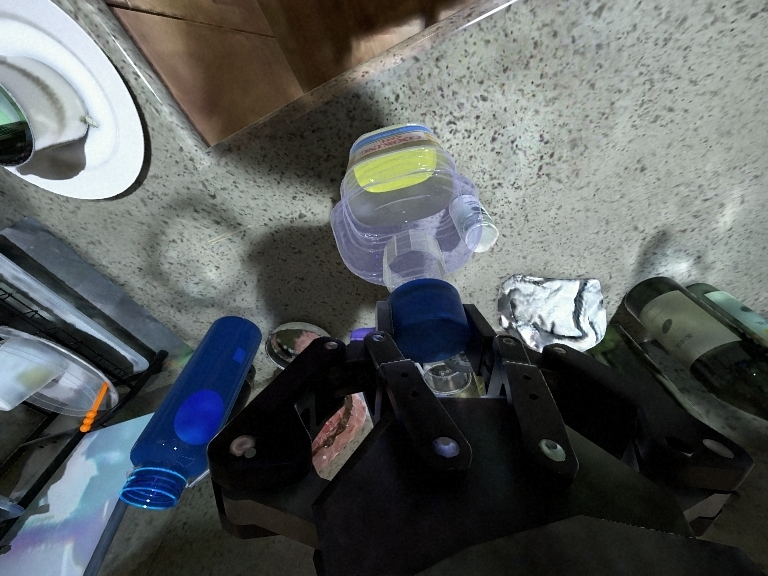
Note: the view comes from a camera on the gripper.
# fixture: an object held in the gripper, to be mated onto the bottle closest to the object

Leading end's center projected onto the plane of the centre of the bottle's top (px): (420, 293)
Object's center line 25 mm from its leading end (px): (428, 340)
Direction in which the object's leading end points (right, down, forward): [-0.05, -0.74, 0.67]
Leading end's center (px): (422, 302)
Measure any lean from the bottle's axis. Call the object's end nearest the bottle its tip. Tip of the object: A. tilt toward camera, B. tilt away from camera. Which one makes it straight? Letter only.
B
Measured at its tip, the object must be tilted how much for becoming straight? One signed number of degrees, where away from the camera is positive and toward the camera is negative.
+11°
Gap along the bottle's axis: 9.0 mm
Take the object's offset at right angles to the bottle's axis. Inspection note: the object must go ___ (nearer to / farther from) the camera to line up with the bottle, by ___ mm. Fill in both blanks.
Nearer to, 12.7 mm
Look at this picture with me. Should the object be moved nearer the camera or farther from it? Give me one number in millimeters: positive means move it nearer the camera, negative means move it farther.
+12.7 mm
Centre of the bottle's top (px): (414, 276)
